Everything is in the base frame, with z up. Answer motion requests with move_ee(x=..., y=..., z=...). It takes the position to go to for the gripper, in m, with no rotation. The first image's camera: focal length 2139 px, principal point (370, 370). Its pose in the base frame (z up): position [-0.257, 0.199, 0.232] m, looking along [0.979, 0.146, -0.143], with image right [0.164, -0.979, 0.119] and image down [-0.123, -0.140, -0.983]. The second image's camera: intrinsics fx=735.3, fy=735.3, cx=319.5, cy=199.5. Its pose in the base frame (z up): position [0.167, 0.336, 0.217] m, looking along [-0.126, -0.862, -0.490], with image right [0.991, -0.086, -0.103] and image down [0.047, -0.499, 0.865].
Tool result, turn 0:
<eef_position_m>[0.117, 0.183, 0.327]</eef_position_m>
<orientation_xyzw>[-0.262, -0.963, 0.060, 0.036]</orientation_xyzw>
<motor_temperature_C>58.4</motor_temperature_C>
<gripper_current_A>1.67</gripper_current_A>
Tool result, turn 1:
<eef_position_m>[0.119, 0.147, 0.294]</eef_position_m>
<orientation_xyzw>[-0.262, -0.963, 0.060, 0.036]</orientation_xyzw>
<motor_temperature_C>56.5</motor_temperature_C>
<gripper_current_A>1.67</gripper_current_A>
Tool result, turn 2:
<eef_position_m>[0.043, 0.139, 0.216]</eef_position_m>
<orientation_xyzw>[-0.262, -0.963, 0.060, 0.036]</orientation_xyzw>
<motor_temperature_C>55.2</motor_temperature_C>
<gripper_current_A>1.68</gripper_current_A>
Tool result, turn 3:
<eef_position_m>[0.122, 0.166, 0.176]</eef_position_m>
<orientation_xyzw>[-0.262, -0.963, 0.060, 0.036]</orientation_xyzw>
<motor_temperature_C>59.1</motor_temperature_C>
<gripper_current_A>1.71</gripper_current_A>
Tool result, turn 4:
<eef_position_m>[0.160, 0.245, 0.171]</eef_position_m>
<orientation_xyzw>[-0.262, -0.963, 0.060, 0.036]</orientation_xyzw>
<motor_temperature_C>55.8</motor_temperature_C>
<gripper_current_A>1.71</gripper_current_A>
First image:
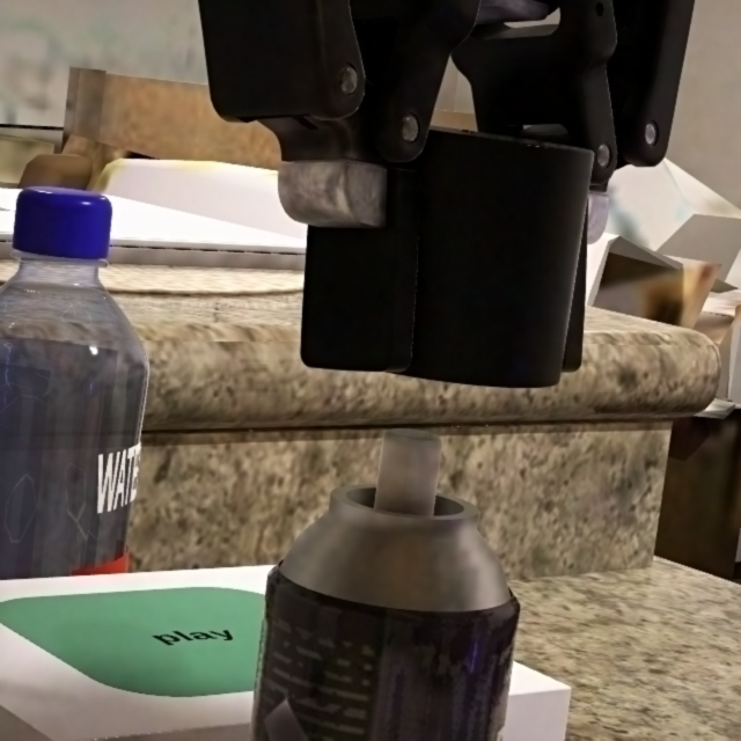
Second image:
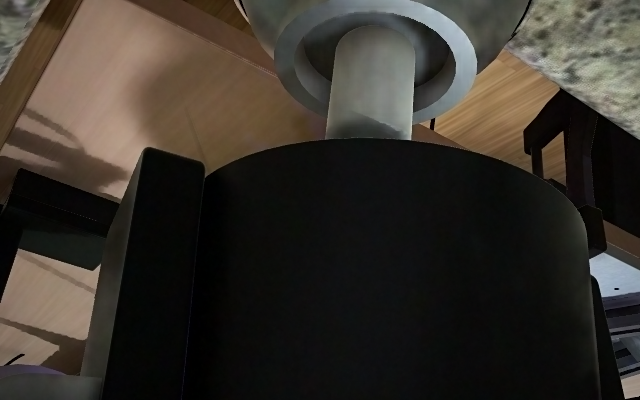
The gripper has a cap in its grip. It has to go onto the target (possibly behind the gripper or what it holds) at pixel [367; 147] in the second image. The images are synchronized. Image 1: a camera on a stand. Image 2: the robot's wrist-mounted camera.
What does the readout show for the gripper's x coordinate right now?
0.160 m

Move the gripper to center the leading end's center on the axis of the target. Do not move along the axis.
move_ee(x=0.157, y=0.247, z=0.171)
